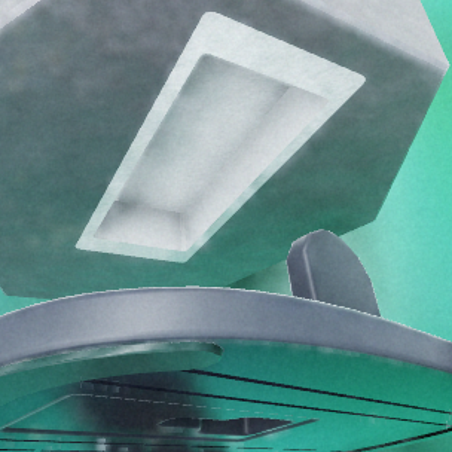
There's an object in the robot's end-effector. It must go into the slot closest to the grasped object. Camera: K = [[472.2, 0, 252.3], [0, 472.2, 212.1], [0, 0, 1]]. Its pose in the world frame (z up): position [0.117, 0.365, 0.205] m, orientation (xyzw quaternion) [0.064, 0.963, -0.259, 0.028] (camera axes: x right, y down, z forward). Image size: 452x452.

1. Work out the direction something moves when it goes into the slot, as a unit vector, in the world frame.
[0.00, -1.00, 0.00]
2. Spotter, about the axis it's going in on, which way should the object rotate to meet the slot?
Counterclockwise
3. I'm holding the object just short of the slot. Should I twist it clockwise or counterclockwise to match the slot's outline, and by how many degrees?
Counterclockwise, 15.5 degrees.
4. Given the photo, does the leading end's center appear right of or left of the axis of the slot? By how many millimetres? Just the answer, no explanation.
Right, 5.0 mm
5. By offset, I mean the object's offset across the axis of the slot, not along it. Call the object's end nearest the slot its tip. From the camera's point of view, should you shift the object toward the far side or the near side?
The near side
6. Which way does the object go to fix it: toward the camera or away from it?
Toward the camera, 11.0 mm.
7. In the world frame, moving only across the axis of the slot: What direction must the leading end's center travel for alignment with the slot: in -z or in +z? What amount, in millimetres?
+z, 11.6 mm
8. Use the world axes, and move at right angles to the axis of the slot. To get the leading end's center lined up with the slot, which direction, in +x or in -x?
+x
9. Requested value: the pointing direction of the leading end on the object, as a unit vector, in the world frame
[0.00, -1.00, -0.07]
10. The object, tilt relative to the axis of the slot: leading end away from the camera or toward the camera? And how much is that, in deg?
Away, 3.8°
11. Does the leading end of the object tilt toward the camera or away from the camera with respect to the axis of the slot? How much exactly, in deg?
Away, 3.8°
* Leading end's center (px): (221, 290)
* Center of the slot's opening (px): (191, 180)
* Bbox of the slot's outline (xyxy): [92, 51, 331, 251]
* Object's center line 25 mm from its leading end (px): (230, 406)
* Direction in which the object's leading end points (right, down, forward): [-0.11, -0.82, 0.56]
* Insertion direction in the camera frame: [-0.11, -0.86, 0.50]
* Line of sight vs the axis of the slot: 55.3°
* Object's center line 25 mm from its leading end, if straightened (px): (230, 407)
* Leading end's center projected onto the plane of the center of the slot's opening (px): (214, 203)
